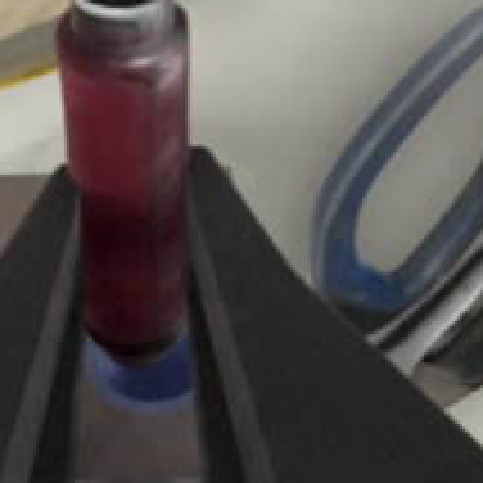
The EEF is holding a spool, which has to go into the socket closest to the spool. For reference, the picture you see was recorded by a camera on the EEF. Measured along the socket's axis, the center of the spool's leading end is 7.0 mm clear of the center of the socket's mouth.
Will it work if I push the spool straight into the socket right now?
No. Swing the spool's tail end 4 degrees farther from the camera, pivoting on its leading end. Move the spool 2.2 mm right and 2.6 mm farther from the camera. Then push it straight in.
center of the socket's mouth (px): (152, 352)
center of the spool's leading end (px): (137, 334)
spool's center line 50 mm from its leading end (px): (124, 60)
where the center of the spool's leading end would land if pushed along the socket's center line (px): (139, 367)
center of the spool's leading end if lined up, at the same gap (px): (151, 320)
